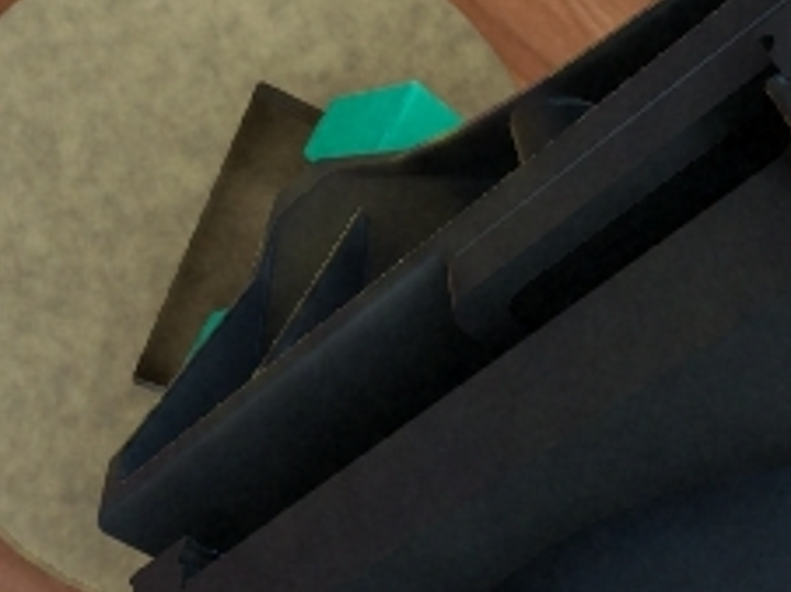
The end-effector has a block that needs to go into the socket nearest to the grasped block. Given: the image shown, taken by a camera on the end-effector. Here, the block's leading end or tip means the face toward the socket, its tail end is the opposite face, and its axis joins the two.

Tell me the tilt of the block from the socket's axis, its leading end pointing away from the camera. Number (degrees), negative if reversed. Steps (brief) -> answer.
If it were straight, the block would be seen about 20° from end-on
It's seen about 29° from end-on
Its tail end leans 29 - 20 = 9° farther from the camera, so its leading end points closer to the camera
=> -9
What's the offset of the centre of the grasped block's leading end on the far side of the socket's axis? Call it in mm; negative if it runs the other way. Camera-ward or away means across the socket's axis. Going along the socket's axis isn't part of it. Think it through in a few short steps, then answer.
Leading end at (316, 269), socket at (268, 255)
Gap along the axis ≈ 10.9 mm
Pushed straight in, it lands at (297, 266)
Its miss has a component of 30.2 px farther from the camera
Scale that way ≈ 4.8 px/mm
Offset = 30.2 / 4.8 = 6.3 mm
=> 6.3
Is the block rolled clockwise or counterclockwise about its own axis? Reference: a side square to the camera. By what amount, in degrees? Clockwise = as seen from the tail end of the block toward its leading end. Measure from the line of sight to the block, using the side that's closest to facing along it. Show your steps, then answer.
Across its leading end, its midline runs from (238, 417) to (386, 137)
Square to the camera, that would run from (299, 434) to (332, 113)
So it's rolled about 25° clockwise
=> clockwise, 25 deg
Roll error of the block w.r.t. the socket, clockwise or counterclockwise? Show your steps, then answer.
Across its leading end, its midline runs from (238, 417) to (386, 137)
Matched to the socket, that would run from (259, 426) to (368, 126)
So it's rolled about 9° clockwise
=> clockwise
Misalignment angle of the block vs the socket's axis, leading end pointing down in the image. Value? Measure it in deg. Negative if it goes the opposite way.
2
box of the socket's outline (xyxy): [129, 79, 391, 436]
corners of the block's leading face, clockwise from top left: (332, 96), (437, 176), (299, 452), (173, 379)
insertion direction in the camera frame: [-0.39, 0.10, 0.92]
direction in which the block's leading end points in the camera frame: [-0.52, 0.10, 0.85]
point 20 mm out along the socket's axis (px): (302, 260)
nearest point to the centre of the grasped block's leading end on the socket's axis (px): (286, 258)
